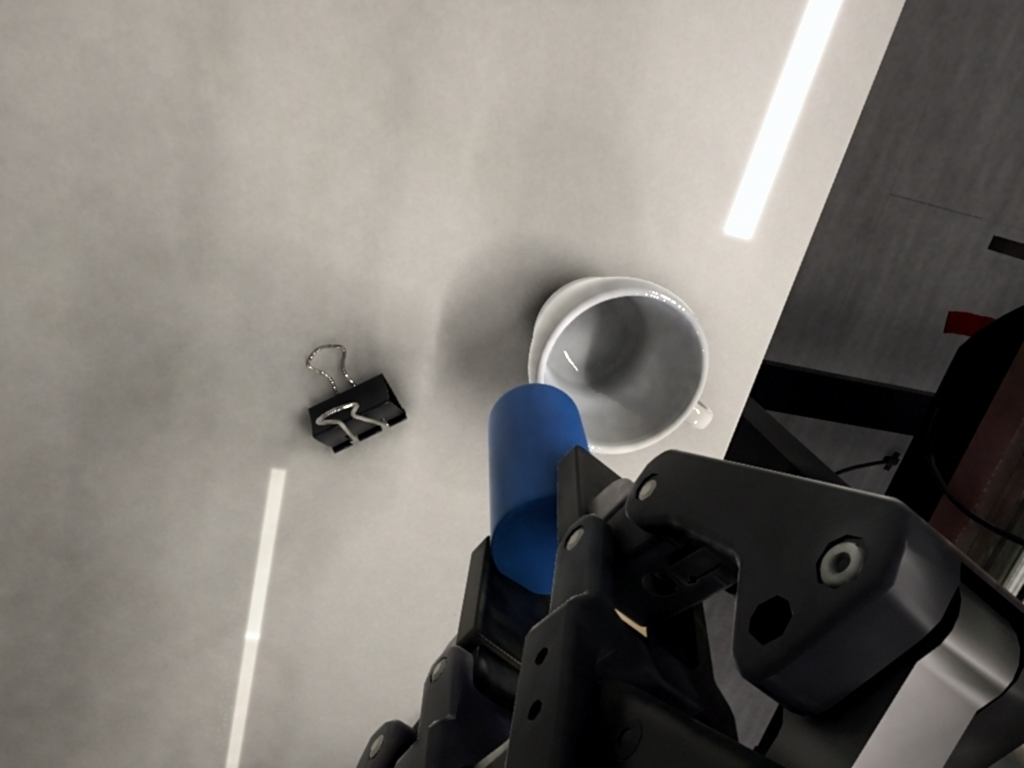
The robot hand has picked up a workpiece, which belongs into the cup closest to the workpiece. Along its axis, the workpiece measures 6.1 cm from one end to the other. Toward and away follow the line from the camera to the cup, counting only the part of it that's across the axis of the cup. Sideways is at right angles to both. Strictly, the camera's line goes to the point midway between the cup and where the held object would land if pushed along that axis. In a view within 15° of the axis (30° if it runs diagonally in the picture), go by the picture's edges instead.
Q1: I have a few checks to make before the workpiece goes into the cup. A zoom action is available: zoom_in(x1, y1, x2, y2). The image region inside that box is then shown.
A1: zoom_in(280, 140, 850, 710)
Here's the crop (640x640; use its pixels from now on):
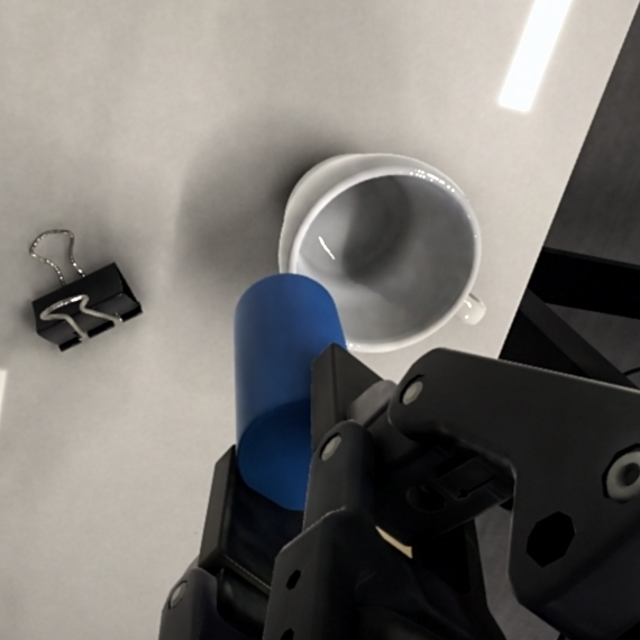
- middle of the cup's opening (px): [385, 264]
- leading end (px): [285, 319]
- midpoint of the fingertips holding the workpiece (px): [309, 428]
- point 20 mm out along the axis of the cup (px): [408, 292]
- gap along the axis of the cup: 18.2 mm
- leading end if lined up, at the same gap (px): [405, 289]
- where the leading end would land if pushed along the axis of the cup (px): [273, 292]
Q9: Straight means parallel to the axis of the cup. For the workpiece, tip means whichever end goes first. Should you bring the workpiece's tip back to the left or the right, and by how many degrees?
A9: The left, 7°
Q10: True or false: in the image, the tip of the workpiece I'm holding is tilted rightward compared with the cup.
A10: True
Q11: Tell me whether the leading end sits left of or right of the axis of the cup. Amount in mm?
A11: 33.2 mm left
